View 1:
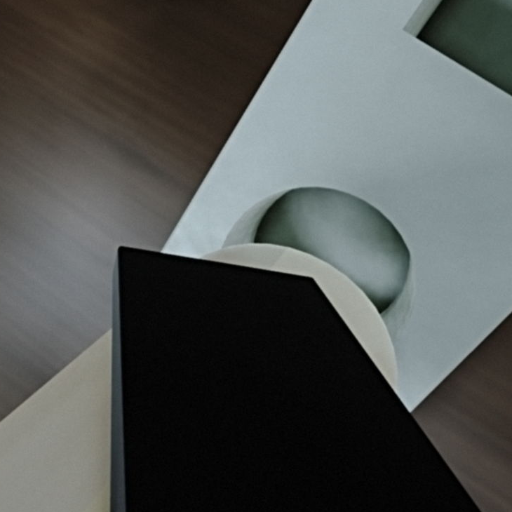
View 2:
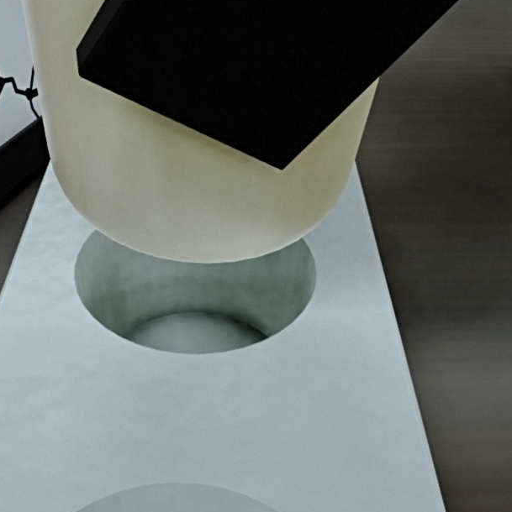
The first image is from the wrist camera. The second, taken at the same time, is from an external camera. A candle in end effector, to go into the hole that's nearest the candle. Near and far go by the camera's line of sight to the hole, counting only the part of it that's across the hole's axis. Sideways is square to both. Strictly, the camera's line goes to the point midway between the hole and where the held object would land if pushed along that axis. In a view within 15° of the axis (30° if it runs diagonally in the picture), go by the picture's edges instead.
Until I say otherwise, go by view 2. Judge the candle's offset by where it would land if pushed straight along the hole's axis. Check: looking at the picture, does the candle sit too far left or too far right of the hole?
Too far right
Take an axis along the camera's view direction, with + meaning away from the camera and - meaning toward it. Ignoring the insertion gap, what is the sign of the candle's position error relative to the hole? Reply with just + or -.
-
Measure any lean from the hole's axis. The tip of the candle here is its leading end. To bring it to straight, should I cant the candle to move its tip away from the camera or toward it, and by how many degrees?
Tip toward the camera, 10°
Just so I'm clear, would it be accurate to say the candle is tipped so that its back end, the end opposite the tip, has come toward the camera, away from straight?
Yes
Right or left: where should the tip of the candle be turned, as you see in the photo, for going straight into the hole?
right
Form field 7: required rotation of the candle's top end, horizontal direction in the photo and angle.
Left, 2°
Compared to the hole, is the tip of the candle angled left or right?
Left.
